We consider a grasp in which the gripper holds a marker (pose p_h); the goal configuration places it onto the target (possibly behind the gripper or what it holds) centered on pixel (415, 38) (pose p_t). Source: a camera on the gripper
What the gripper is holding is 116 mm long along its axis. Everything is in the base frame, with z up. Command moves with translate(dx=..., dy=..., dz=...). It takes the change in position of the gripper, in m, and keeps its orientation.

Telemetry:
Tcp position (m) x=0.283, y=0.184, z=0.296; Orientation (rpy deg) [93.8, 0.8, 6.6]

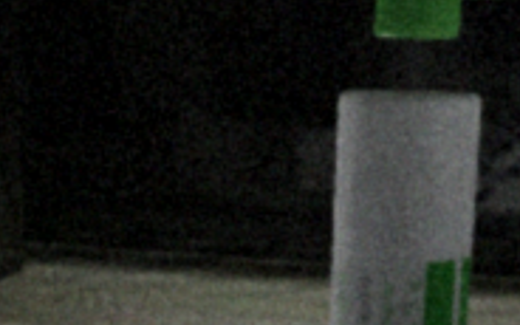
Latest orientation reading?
[93.8, 0.8, 6.6]
